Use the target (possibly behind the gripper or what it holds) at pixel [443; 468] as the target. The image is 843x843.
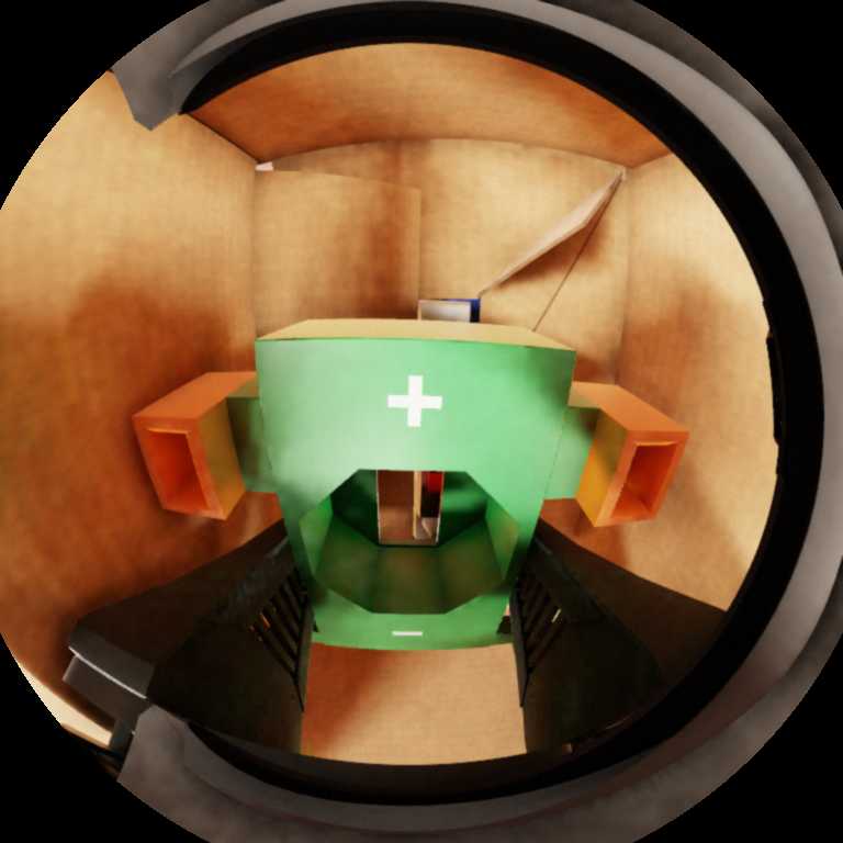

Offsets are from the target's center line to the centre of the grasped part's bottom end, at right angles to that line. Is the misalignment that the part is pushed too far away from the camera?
Yes
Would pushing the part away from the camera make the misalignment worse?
Yes
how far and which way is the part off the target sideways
11 mm left
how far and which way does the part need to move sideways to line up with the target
11 mm right
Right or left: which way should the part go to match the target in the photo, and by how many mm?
Right, 11 mm
